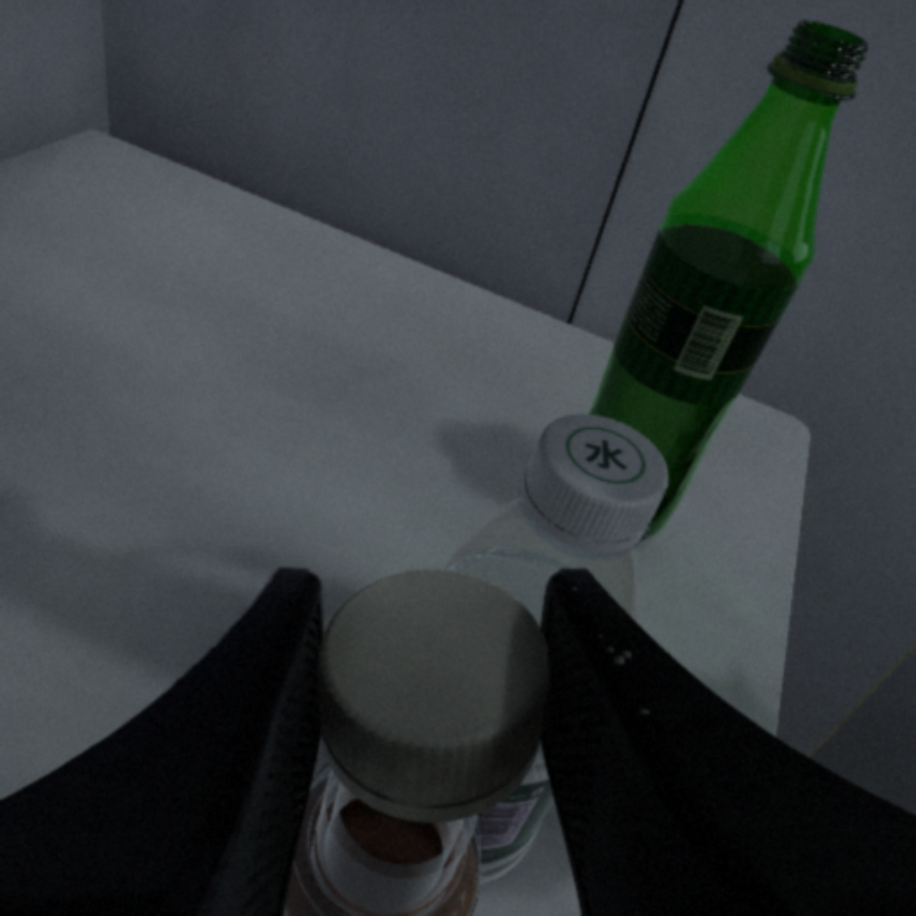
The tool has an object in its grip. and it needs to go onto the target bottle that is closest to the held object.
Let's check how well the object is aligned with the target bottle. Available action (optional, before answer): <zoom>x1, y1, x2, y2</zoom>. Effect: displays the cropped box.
<zoom>250, 536, 630, 916</zoom>
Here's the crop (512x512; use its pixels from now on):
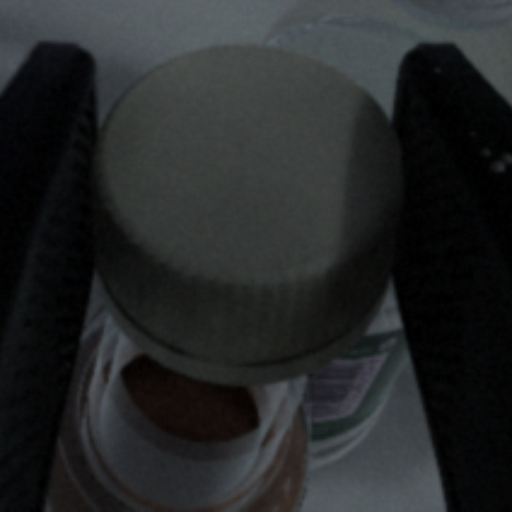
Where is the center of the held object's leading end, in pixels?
(244,246)
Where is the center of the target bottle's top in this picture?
(205,352)
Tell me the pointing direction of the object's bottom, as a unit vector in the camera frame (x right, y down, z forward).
[-0.05, 0.80, 0.60]
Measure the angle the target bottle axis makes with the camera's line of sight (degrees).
27°
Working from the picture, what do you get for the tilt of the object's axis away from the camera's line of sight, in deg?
36°
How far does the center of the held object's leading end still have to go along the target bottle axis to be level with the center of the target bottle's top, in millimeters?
23.9 mm
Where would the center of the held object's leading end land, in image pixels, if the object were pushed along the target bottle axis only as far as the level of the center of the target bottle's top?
(206,350)
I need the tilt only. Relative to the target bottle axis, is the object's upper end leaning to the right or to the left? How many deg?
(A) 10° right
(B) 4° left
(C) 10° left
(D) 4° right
C
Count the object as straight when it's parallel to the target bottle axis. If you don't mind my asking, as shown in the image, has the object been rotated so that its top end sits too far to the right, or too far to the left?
Its top end sits 10° too far to the left.
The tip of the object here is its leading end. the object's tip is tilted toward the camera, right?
yes
